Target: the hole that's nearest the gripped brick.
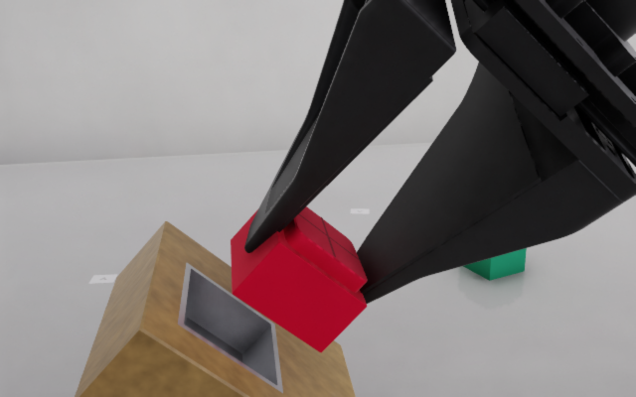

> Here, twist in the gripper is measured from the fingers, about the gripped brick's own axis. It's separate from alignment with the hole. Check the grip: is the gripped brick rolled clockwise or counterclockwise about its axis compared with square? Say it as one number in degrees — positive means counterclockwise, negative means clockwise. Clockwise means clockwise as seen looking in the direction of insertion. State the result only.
1
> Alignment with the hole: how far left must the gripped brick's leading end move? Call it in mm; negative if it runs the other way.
2.9
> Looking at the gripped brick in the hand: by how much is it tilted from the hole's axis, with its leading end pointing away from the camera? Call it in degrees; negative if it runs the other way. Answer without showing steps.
1
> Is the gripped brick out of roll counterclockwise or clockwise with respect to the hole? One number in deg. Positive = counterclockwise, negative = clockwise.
2
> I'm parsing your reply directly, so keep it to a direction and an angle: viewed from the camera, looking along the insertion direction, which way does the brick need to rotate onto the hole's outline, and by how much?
clockwise 2°
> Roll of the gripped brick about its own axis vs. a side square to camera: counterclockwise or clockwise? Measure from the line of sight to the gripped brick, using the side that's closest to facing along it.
Counterclockwise
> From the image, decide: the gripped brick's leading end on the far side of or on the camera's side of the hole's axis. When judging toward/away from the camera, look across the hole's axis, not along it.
Far side
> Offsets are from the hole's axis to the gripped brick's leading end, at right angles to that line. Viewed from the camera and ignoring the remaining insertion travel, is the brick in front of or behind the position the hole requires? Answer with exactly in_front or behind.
behind
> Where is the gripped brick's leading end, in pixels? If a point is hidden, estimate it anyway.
[273, 294]
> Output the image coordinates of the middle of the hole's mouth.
[232, 324]
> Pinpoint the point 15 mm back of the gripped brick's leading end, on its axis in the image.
[307, 258]
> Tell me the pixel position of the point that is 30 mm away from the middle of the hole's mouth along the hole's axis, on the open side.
[299, 252]
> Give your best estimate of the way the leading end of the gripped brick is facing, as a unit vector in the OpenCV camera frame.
[-0.66, 0.72, 0.21]
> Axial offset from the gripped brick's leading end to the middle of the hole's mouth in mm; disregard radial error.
15.1 mm
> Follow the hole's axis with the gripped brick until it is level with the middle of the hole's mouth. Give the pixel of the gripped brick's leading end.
[240, 329]
